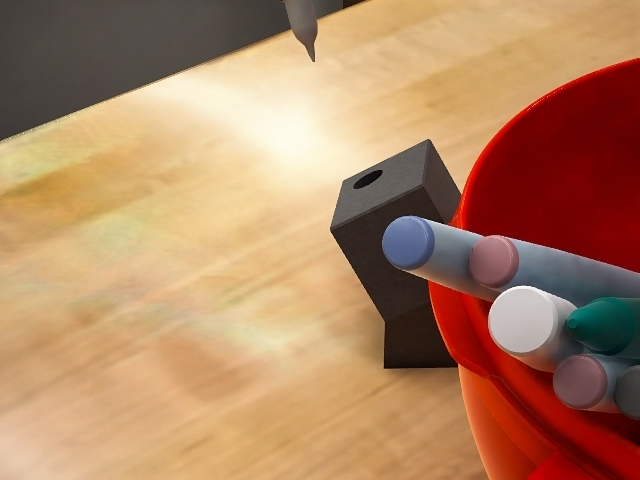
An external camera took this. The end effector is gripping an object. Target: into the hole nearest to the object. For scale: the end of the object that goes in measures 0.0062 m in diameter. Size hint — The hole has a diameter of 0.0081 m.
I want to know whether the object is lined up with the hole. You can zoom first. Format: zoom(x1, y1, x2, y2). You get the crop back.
zoom(200, 0, 470, 270)
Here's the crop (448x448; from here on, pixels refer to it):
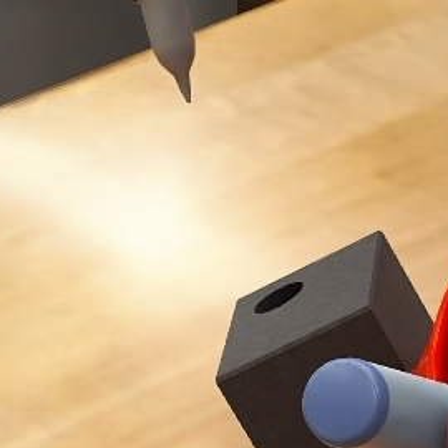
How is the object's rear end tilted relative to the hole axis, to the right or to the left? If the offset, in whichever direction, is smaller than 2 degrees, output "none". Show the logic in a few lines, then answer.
Leading end at [189, 102]
10 mm back along its center line: [170, 31]
If it were straight, that would be at [152, 39]
The difference has a component of 19.7 px to the right
At about 7.38 px/mm, that's 19.7 / 7.38 = 2.7 mm
Its rear end leans asin(2.7 / 10) = 16° that way, so its leading end points to the left
Answer: Right
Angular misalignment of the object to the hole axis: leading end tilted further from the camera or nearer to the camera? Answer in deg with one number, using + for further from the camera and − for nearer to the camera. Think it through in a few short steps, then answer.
If it were straight, the object would be seen about 78° from end-on
It's seen about 95° from end-on
Its rear end leans 95 - 78 = 17° further from the camera, so its leading end points nearer to the camera
Answer: -17
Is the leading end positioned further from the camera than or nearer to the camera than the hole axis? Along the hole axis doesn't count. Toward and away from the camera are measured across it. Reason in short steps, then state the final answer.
Leading end at [189, 102], hole at [278, 297]
Gap along the axis ≈ 31.7 mm
Pushed straight in, it lands at [301, 295]
Its miss has a component of 9.3 px nearer to the camera
Scale that way ≈ 2.03 px/mm
Offset = 9.3 / 2.03 = 4.6 mm
Answer: Nearer
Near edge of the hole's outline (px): [282, 305]
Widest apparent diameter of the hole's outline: 56 px
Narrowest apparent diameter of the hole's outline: 16 px
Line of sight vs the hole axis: 73 degrees
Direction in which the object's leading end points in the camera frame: [0.26, 0.97, 0.02]
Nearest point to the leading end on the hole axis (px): [167, 107]
